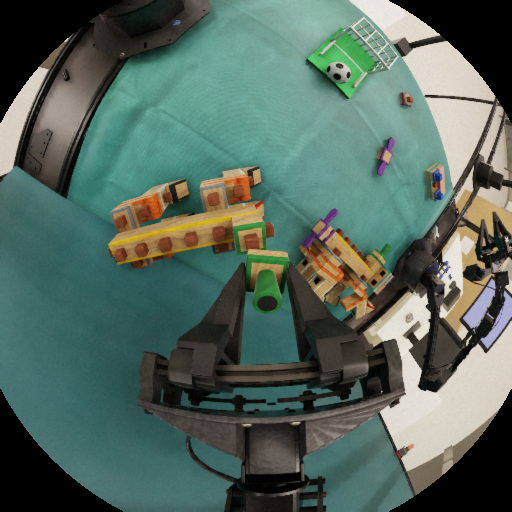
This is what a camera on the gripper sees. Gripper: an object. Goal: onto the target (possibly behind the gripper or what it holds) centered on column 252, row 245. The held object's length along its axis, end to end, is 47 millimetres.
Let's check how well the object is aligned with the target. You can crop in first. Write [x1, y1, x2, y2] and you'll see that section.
[230, 220, 330, 320]
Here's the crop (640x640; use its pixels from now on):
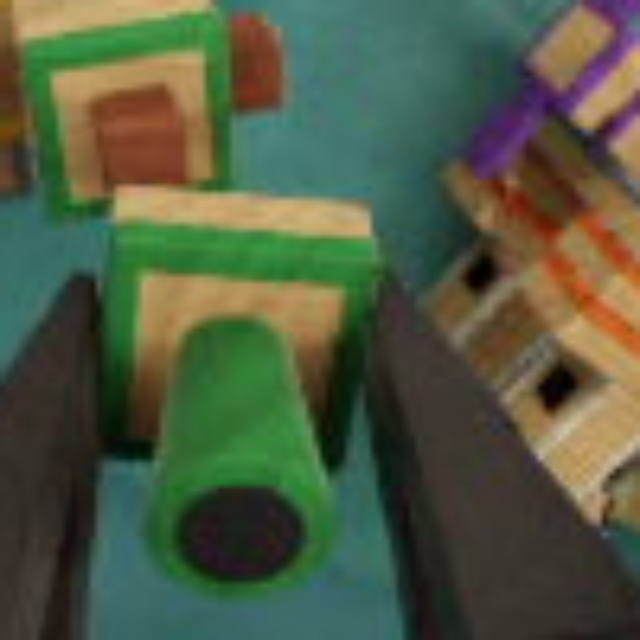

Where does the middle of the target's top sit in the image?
[146, 161]

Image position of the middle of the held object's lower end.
[228, 301]

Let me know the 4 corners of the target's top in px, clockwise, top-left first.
[99, 132], [184, 117], [192, 190], [110, 205]

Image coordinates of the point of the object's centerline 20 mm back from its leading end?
[232, 385]

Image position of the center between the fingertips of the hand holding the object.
[227, 301]

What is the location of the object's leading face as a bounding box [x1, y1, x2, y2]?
[100, 180, 366, 410]

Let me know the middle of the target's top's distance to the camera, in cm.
18.9 cm

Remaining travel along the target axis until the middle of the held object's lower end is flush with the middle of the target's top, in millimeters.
33 mm

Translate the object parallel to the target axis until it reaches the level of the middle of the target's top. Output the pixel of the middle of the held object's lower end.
[179, 176]

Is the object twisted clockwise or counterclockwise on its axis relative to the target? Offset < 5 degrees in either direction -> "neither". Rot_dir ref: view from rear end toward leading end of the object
clockwise

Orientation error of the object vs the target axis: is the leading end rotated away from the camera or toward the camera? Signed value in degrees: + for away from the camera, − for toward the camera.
10

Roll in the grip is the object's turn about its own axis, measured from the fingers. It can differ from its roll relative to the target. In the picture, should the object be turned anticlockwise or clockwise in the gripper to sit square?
anticlockwise

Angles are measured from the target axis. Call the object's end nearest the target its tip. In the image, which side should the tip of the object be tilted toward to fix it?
Left

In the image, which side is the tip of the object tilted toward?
Right

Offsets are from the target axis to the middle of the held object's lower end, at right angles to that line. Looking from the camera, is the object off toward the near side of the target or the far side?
Far side

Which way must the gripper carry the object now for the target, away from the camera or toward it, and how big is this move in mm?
Toward the camera, 4 mm.

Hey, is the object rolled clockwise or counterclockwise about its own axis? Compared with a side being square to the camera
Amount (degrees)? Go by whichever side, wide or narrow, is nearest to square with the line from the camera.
clockwise, 9 degrees
